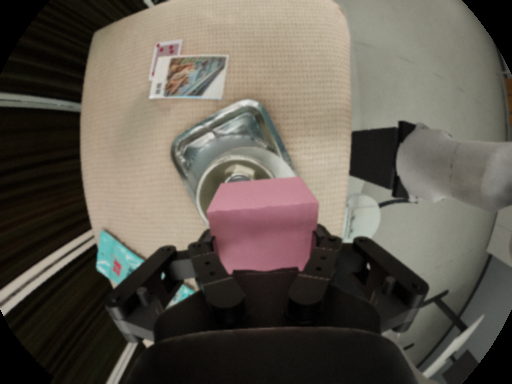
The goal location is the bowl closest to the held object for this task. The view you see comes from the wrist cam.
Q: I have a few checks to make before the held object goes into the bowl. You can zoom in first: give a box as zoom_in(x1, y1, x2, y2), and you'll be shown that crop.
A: zoom_in(170, 80, 390, 300)
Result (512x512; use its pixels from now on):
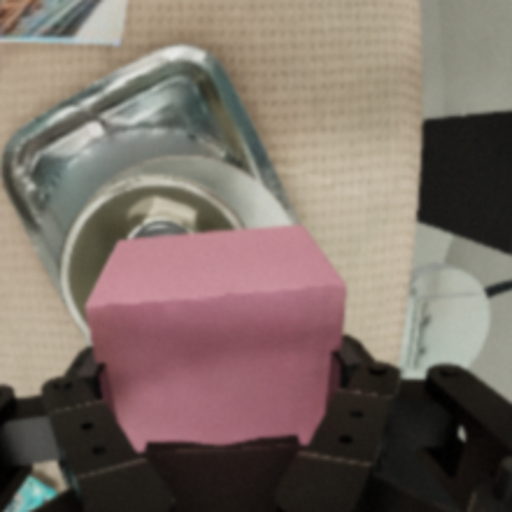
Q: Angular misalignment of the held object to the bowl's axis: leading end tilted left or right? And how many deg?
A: 0°
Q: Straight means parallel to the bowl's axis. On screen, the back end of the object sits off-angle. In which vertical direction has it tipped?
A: Down
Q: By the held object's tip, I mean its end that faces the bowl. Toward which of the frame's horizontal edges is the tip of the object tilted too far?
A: Toward the top edge
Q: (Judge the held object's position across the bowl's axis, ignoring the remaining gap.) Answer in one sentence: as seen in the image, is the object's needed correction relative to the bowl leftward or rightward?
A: Its needed correction is leftward.
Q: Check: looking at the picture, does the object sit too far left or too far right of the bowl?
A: Too far right
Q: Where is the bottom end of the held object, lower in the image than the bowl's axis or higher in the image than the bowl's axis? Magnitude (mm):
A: higher, 16.9 mm
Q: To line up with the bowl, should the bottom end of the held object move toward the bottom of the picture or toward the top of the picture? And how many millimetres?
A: down, 16.9 mm
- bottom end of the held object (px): (214, 313)
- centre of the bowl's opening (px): (156, 277)
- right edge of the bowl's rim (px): (249, 277)
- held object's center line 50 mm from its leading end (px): (219, 389)
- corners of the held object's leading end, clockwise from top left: (115, 235), (303, 223), (299, 378), (139, 388)
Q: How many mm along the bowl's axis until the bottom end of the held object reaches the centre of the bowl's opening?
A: Hard to tell at this size: roughly 91 to 123 mm. A closer look would settle it.
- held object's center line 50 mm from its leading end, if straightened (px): (220, 370)
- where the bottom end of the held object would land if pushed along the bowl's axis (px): (208, 252)
